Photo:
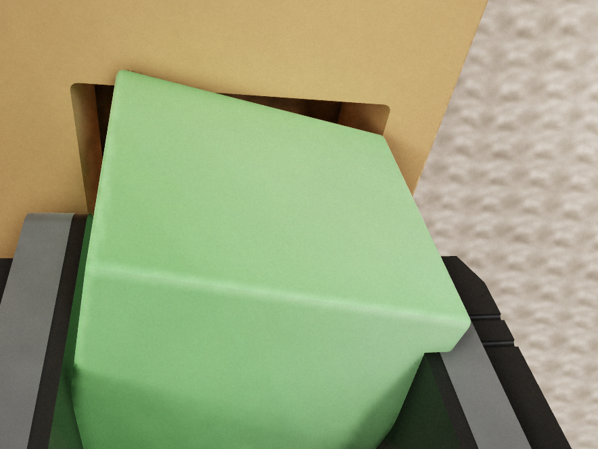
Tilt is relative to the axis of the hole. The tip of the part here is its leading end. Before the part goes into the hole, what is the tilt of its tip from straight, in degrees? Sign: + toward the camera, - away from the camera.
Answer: -4°
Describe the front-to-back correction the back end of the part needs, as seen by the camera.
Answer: Leaning away from the camera
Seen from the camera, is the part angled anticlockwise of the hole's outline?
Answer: No
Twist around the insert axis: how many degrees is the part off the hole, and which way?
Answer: 11°, clockwise
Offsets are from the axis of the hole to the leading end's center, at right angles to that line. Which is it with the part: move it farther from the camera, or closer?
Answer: Move it farther from the camera, 2 mm.
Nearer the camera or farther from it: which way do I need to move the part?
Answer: Farther from it.
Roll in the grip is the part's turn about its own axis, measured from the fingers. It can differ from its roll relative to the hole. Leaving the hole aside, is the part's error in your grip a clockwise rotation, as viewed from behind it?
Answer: Yes
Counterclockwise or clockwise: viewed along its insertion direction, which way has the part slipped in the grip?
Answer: It has slipped clockwise in the grip.
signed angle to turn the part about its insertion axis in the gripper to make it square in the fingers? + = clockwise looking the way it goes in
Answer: -12°
